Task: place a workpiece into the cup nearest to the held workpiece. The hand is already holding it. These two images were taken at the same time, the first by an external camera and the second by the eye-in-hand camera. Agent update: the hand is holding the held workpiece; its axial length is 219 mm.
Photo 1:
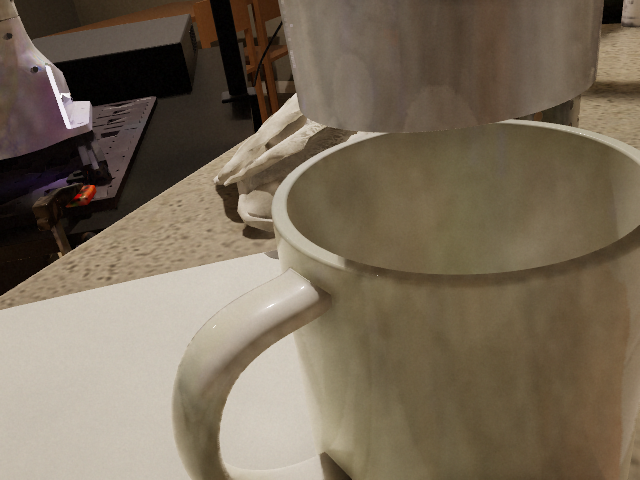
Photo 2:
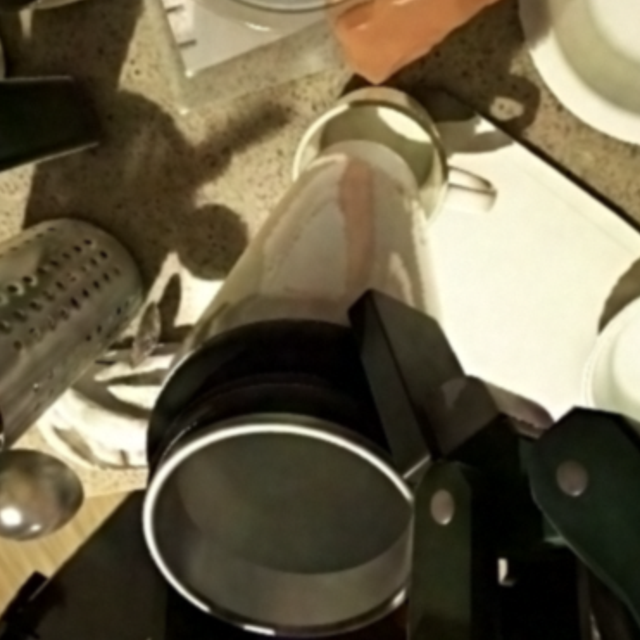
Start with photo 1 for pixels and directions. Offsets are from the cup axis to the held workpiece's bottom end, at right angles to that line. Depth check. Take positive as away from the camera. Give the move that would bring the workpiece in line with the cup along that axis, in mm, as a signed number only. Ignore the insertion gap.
-9
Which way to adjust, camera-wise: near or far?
Near.
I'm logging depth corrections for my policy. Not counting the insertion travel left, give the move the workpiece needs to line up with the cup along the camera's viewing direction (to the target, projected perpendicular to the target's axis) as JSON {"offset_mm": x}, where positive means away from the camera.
{"offset_mm": -9}
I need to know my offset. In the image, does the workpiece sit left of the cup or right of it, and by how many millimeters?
Left of it, 4 mm
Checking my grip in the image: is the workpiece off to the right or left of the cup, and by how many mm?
Left, 4 mm
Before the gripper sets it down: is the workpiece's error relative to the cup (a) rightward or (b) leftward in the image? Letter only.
b
